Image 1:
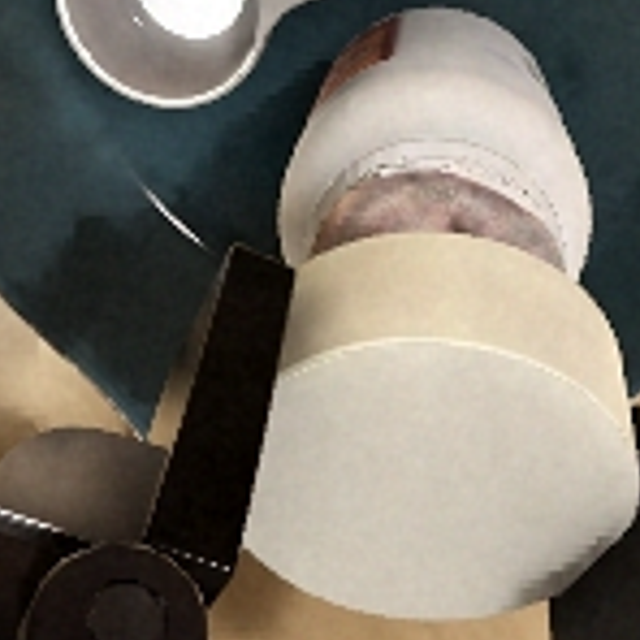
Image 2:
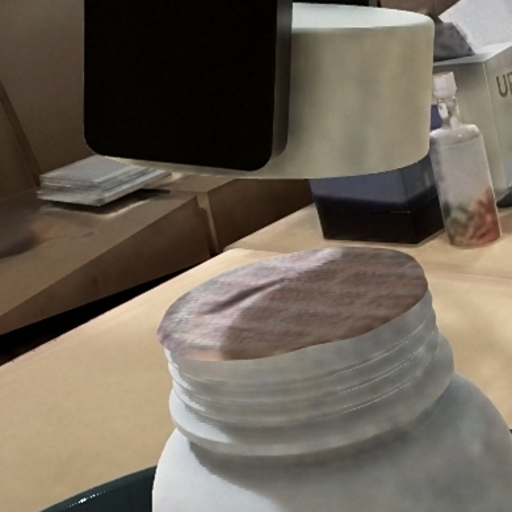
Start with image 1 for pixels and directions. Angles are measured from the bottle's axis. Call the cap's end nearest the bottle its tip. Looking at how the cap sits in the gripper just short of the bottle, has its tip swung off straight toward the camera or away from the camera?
Its tip has swung 14° toward the camera.
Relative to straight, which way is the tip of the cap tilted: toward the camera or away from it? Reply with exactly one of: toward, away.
toward
